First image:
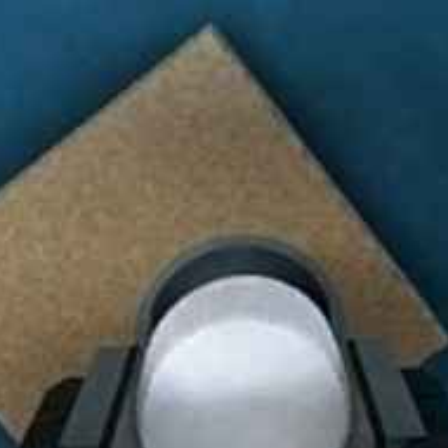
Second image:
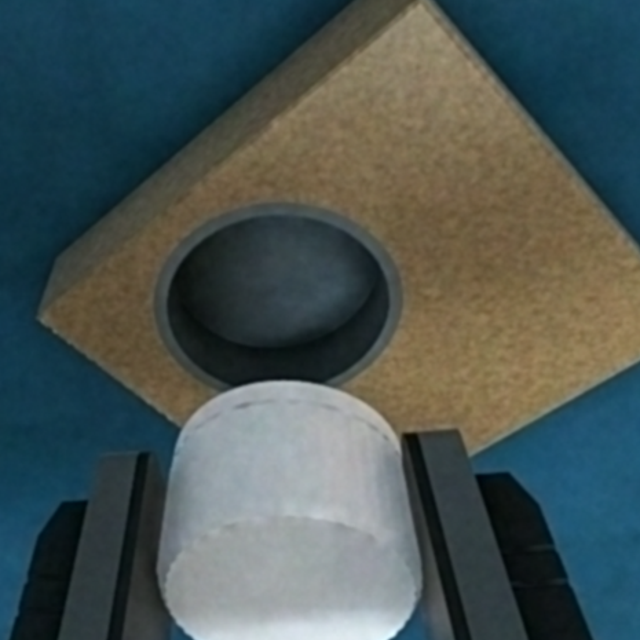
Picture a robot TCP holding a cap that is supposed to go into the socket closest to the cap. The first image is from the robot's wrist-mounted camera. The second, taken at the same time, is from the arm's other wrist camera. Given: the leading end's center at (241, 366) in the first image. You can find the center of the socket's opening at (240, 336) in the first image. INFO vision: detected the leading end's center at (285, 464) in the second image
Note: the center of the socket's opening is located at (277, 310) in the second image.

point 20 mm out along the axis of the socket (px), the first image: (239, 374)
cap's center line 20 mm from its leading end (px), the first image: (243, 415)
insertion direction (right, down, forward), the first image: [-0.01, -0.25, 0.97]
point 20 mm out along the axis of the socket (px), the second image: (282, 394)
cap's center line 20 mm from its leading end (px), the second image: (290, 596)
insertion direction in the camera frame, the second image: [0.03, -0.50, 0.86]
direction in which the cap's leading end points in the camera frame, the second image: [0.04, -0.51, 0.86]
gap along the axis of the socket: 28.7 mm
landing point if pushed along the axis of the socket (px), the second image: (277, 333)
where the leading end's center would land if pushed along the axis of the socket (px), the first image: (242, 311)
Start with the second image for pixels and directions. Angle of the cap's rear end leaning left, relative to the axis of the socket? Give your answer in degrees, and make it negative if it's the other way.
+1
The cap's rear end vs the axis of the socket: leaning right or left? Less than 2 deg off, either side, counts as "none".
none
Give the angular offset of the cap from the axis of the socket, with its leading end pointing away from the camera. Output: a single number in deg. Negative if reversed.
0
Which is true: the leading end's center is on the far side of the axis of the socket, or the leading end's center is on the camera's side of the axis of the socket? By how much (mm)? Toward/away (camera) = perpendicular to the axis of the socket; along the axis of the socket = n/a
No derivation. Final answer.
far side, 5.1 mm
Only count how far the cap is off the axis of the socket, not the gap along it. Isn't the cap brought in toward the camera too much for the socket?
No
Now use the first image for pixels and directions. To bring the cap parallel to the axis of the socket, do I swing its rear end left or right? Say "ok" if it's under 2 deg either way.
ok
